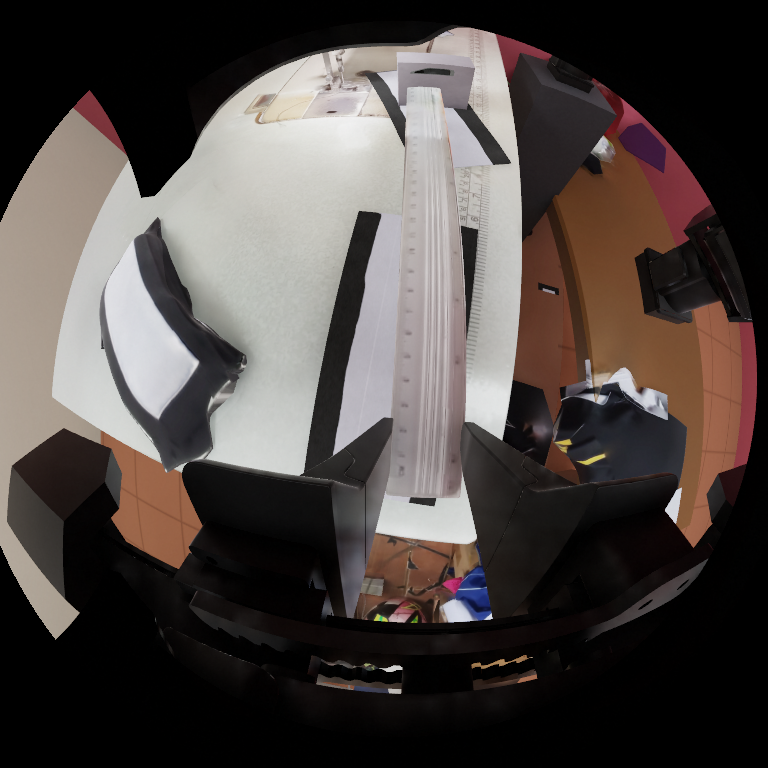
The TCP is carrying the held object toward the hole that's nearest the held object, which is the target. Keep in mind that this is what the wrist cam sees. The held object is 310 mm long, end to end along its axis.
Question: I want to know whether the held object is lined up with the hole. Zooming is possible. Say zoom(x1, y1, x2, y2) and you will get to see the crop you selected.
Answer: zoom(350, 40, 480, 170)
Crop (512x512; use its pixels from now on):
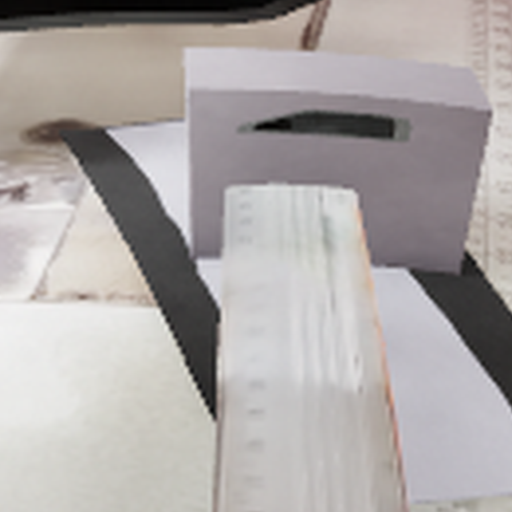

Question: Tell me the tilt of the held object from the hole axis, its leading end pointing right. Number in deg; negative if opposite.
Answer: +1

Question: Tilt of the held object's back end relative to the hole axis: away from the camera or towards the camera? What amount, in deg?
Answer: 7° towards

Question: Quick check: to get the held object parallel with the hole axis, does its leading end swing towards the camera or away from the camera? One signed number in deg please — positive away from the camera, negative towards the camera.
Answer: -7

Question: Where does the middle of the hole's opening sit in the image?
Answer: (325, 123)

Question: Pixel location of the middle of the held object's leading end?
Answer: (290, 188)

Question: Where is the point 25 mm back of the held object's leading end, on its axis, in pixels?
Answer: (293, 226)

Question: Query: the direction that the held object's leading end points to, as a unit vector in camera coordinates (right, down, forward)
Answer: [0.06, -0.99, 0.15]

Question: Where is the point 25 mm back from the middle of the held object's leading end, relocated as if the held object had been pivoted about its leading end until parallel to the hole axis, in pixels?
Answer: (298, 236)

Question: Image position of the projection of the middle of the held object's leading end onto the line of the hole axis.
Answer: (337, 173)

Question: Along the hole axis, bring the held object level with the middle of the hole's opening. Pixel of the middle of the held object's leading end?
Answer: (281, 137)

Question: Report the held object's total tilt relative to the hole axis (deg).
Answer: 7

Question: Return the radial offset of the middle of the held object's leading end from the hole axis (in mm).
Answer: 11.6
